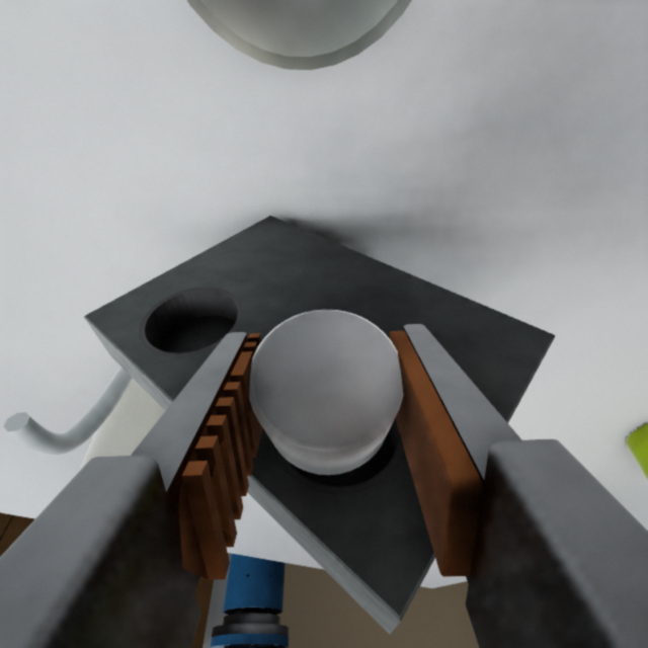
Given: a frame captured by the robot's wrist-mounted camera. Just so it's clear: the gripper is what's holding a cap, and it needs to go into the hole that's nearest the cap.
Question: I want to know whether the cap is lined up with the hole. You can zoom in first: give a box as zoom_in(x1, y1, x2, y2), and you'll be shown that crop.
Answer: zoom_in(200, 330, 470, 600)
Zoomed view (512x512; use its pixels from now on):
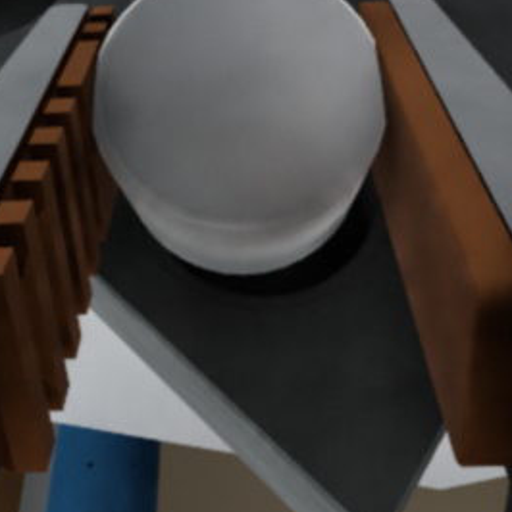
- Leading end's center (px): [242, 147]
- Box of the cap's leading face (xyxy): [123, 41, 361, 274]
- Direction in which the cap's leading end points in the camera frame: [0.03, 0.52, 0.86]
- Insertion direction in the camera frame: [0.03, 0.71, 0.70]
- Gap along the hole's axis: 8.1 mm
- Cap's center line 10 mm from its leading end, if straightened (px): [239, 92]
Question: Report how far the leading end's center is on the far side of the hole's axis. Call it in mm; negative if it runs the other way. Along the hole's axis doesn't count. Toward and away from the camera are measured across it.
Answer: -0.6
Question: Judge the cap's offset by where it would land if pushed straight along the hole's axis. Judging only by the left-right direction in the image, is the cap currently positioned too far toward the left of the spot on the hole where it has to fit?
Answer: Yes
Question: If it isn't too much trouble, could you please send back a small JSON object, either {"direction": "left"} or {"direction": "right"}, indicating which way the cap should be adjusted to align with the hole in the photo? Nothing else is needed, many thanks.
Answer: {"direction": "right"}
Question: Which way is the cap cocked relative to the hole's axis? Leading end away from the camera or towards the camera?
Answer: Away
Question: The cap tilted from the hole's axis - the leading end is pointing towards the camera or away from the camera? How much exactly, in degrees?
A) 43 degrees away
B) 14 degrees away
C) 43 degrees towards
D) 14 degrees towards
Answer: B
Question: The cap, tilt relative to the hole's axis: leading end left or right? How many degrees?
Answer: 0 degrees
